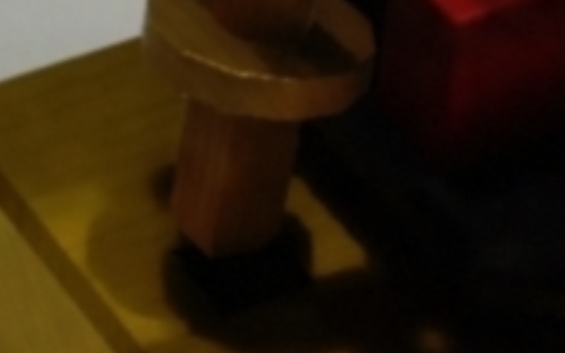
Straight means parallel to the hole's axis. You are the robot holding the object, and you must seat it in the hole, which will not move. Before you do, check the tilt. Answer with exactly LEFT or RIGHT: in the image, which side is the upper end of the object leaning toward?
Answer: RIGHT
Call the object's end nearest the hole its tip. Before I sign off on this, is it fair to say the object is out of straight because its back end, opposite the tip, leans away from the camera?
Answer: Yes
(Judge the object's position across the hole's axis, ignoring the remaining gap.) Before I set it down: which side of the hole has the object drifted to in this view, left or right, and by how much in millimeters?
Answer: Left, 3 millimeters
